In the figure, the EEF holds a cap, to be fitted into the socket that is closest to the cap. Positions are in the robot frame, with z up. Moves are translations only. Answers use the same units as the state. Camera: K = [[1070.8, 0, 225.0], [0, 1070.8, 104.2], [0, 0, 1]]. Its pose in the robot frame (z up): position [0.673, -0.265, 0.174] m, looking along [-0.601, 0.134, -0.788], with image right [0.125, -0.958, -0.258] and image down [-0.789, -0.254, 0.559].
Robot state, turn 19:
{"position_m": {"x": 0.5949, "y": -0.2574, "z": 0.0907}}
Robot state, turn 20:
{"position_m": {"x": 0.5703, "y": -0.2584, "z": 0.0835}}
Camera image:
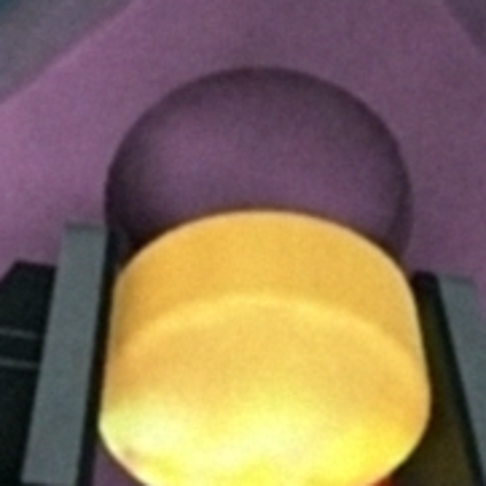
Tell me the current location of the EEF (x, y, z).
{"x": 0.5703, "y": -0.2584, "z": 0.0835}

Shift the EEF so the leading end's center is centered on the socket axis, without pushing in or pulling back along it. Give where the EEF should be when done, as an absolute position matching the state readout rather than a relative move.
{"x": 0.5742, "y": -0.2582, "z": 0.0825}

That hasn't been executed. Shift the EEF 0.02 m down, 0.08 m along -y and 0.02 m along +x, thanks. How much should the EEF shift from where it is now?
{"x": 0.0200, "y": -0.0800, "z": -0.0200}

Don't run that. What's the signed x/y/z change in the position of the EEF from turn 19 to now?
{"x": -0.0246, "y": -0.0010, "z": -0.0072}
